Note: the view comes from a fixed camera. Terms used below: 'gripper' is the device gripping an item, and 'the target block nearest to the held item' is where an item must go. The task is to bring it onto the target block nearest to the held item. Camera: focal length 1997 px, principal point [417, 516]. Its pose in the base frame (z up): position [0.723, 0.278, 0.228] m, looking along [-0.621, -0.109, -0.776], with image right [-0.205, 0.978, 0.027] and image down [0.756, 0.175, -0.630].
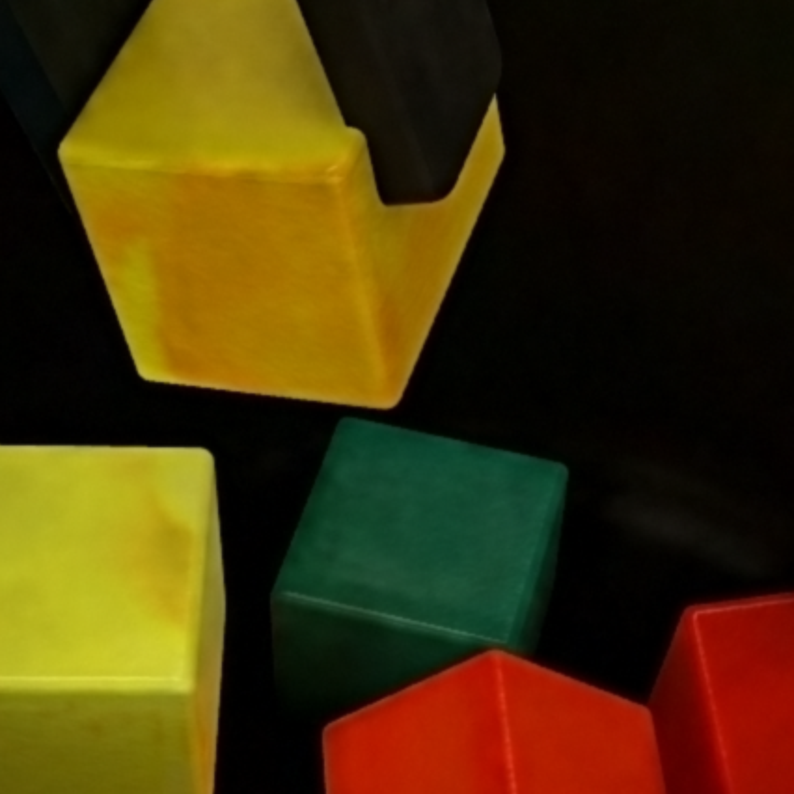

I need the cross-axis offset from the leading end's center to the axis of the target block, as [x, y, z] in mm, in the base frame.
[-9.1, 9.5, 0.0]

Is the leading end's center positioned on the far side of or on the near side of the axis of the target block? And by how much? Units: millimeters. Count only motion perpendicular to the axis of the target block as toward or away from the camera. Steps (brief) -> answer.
Leading end at [330, 261], target block at [423, 526]
Gap along the axis ≈ 51.9 mm
Pushed straight on, it lands at [333, 568]
Its miss has a component of 43.9 px to the near side
Scale that way ≈ 6.31 px/mm
Offset = 43.9 / 6.31 = 7.0 mm
So: 7.0 mm to the near side

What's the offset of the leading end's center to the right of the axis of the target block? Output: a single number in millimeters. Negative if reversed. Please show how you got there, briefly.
Leading end at [330, 261], target block at [423, 526]
Gap along the axis ≈ 51.9 mm
Pushed straight on, it lands at [333, 568]
Its miss has a component of 89.6 px left
Scale that way ≈ 8.02 px/mm
Offset = 89.6 / 8.02 = 11.2 mm
So: -11.2

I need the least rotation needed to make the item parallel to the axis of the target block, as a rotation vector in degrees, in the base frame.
[-11, 1, 0]

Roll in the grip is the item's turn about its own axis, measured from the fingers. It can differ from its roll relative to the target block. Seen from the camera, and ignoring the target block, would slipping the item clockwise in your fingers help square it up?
No

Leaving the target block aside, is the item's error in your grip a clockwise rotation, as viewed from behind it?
Yes

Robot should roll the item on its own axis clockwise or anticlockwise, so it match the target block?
anticlockwise

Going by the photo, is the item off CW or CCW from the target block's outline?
It's off 2° CW.

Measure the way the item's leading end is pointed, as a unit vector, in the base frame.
[0.01, 0.19, -0.98]

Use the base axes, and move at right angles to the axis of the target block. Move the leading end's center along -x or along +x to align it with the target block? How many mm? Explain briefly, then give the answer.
Move right ≈ 11.2 mm, along [-0.20, 0.98, 0.00]
Move to the far side ≈ 7.0 mm, along [-0.98, -0.20, 0.00]
x: 11.2 × -0.2 + 7.0 × -0.98 = -9.1 mm
So: 9.1 mm -x

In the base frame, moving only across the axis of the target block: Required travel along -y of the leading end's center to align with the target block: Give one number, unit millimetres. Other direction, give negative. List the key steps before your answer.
Move right ≈ 11.2 mm, along [-0.20, 0.98, 0.00]
Move to the far side ≈ 7.0 mm, along [-0.98, -0.20, 0.00]
y: 11.2 × 0.98 + 7.0 × -0.2 = 9.6 mm
So: -9.6

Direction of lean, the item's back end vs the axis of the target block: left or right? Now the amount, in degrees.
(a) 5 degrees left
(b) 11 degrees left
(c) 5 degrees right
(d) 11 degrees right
b

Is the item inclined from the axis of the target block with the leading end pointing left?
No

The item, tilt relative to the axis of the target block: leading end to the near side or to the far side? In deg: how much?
3 degrees to the near side

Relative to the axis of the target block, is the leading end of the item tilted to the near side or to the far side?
Near side

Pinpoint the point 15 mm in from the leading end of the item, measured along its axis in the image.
[300, 146]

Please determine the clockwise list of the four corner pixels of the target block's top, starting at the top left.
[340, 409], [572, 460], [515, 654], [265, 595]

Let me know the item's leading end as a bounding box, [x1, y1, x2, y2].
[134, 131, 511, 415]

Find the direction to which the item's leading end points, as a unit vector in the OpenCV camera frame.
[0.16, 0.66, 0.73]

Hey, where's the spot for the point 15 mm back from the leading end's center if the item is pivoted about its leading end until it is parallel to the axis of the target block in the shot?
[329, 149]

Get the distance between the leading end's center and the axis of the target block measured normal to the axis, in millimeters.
13.2
